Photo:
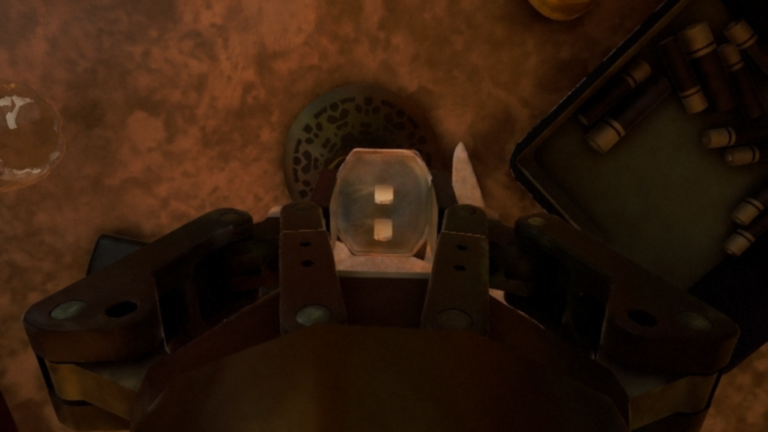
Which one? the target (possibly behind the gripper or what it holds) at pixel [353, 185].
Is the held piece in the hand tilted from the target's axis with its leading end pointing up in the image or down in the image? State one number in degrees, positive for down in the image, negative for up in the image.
-8

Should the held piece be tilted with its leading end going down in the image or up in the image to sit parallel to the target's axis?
down

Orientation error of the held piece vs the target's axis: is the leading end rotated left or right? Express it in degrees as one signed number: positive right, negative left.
0

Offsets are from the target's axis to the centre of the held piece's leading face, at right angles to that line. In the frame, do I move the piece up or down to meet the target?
up

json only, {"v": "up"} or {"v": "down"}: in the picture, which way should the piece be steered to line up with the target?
{"v": "up"}

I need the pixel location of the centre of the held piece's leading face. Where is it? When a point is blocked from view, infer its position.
(383, 202)

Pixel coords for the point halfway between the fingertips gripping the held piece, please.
(383, 194)

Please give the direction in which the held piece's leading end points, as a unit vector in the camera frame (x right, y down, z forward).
[0.00, -0.33, 0.95]

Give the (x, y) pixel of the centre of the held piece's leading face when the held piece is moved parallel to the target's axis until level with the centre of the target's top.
(384, 190)
